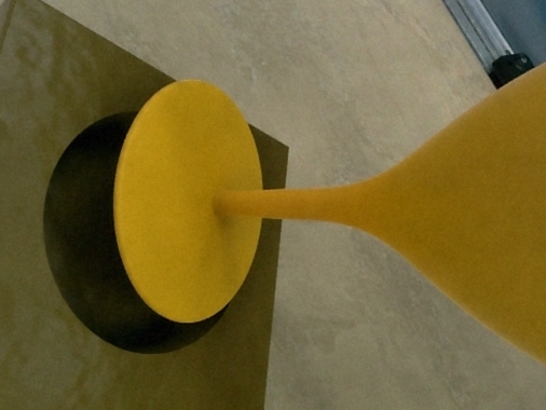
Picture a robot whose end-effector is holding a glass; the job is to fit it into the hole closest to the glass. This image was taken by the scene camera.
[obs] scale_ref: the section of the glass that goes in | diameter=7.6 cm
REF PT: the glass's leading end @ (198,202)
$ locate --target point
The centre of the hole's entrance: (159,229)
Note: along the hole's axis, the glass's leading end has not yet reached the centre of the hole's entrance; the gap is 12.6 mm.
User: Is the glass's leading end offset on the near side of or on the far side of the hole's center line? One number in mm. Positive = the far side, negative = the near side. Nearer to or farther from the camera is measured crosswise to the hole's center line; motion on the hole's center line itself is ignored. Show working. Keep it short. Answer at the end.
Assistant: Leading end at (198,202), hole at (159,229)
Gap along the axis ≈ 12.6 mm
Pushed straight in, it lands at (174,208)
Its miss has a component of 19.3 px to the far side
Scale that way ≈ 2.37 px/mm
Offset = 19.3 / 2.37 = 8.1 mm
So: 8.1

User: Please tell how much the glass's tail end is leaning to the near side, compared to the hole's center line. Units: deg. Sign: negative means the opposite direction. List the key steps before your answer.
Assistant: If it were straight, the glass would be seen about 42° from end-on
It's seen about 54° from end-on
Its tail end leans 54 - 42 = 12° to the far side, so its leading end points to the near side
So: -12

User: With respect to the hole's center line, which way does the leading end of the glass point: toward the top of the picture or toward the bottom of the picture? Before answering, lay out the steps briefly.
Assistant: Leading end at (198,202)
50 mm back along its center line: (352,205)
If it were straight, that would be at (330,170)
The difference has a component of 39.5 px toward the bottom of the picture
At about 3.95 px/mm, that's 39.5 / 3.95 = 10.0 mm
Its tail end leans asin(10.0 / 50) = 12° that way, so its leading end points toward the top of the picture
So: Up

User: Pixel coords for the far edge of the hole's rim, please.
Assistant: (240,210)

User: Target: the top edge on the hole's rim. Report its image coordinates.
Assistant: (133,111)

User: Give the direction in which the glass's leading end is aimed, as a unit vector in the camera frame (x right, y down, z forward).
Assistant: [-0.81, -0.04, 0.59]

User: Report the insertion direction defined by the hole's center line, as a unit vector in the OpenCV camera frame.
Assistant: [-0.65, 0.13, 0.75]

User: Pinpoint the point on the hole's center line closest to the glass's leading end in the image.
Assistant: (183,224)
